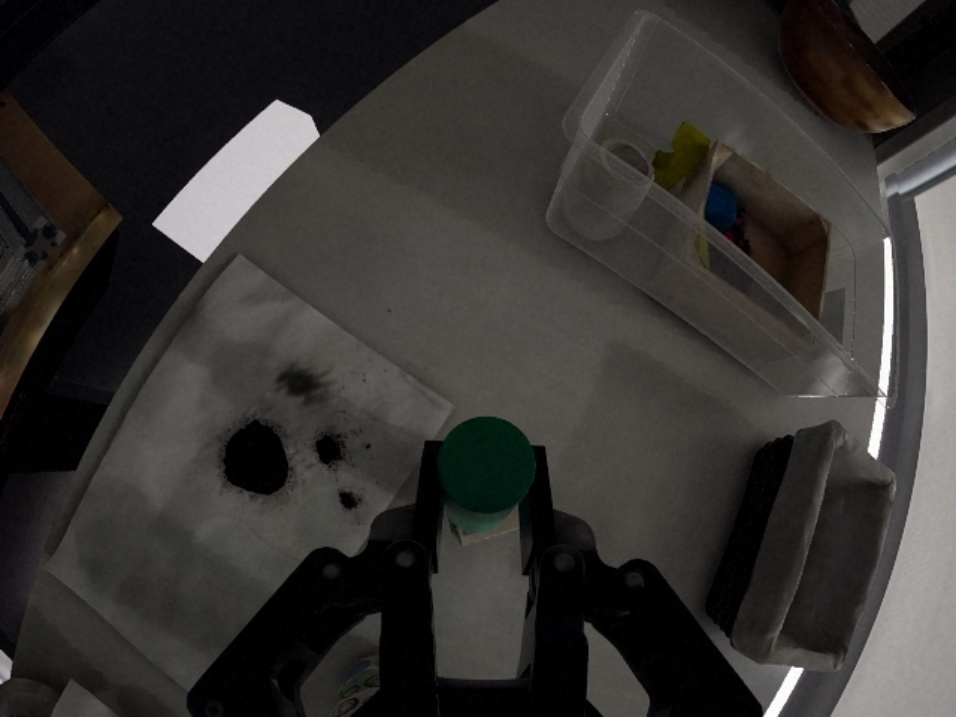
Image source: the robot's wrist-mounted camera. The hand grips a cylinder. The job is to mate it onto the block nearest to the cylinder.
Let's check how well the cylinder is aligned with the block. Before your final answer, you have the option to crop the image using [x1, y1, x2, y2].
[370, 450, 590, 670]
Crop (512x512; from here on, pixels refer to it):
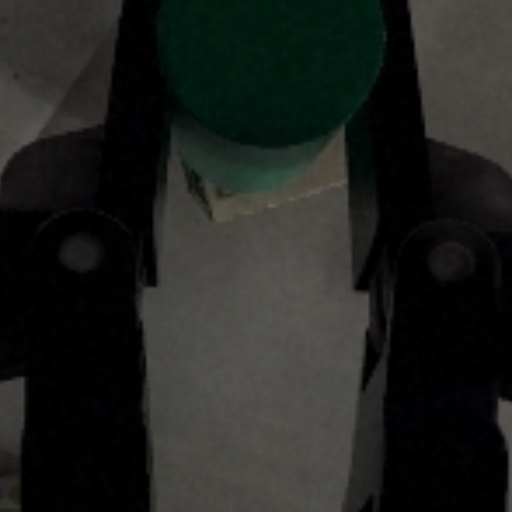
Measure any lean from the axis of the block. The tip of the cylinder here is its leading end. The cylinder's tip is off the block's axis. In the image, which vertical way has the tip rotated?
Down
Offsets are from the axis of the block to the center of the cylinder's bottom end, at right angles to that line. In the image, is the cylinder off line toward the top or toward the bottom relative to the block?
Toward the top
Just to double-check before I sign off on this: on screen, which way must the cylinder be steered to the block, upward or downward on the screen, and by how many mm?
Downward, 3 mm
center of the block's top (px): (271, 128)
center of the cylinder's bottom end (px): (249, 114)
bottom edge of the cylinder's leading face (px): (250, 193)
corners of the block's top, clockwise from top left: (171, 73), (326, 30), (366, 178), (214, 225)
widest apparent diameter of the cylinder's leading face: 159 px
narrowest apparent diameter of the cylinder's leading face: 155 px
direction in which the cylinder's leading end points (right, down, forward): [-0.05, 0.46, 0.89]
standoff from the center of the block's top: 5 mm
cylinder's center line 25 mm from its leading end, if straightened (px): (282, 132)
